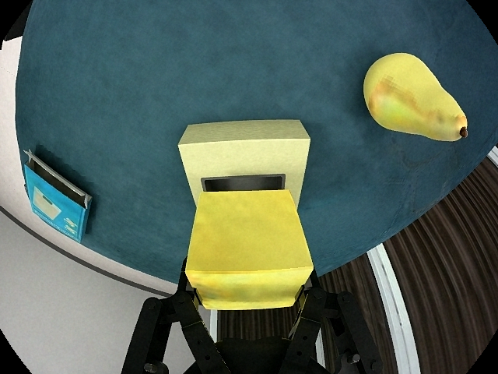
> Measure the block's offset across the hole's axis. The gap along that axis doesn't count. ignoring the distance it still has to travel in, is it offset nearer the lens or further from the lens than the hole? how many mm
nearer the lens, 12 mm

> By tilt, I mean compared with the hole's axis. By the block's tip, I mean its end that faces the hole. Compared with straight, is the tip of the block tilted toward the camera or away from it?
The tip is tilted 4° away from the camera.

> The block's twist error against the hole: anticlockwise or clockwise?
The twist error is clockwise.

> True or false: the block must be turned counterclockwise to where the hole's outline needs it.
True
